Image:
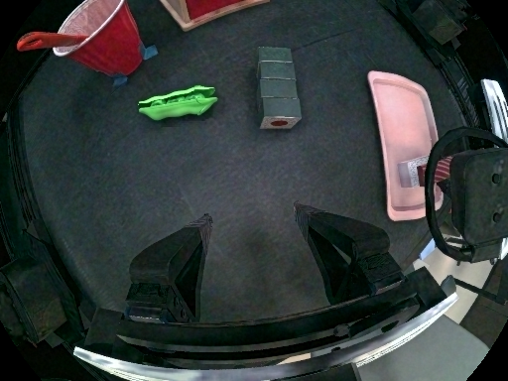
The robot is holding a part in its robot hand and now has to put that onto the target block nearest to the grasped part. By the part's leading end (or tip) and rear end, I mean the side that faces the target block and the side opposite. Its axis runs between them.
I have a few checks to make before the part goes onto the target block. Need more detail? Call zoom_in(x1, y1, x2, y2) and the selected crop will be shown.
zoom_in(370, 120, 470, 220)
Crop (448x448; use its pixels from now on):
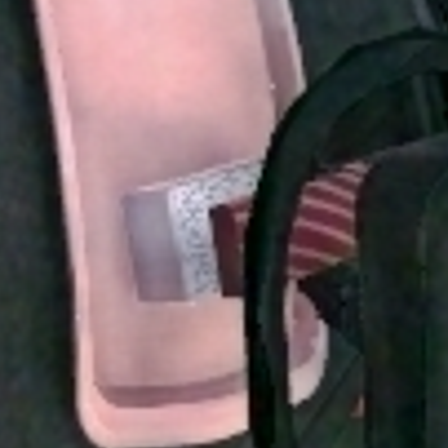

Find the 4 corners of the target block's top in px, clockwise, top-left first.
[168, 187], [282, 153], [300, 259], [188, 308]

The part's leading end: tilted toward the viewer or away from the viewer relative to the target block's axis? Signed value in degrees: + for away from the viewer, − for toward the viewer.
7

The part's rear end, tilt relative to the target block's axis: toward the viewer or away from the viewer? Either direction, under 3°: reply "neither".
Toward

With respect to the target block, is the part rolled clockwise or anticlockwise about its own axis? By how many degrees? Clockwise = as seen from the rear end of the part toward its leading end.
0°

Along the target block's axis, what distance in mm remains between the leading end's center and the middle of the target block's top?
32 mm

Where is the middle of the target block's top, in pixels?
[241, 225]

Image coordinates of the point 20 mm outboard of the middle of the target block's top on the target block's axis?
[287, 222]

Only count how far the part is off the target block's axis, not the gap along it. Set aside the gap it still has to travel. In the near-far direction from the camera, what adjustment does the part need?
Move it farther from the camera.

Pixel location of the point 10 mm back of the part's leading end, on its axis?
[316, 224]

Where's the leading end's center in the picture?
[292, 225]

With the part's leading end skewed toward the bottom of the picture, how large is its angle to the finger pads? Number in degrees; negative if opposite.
0

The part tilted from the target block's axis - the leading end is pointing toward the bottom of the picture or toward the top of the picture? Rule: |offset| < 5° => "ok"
ok
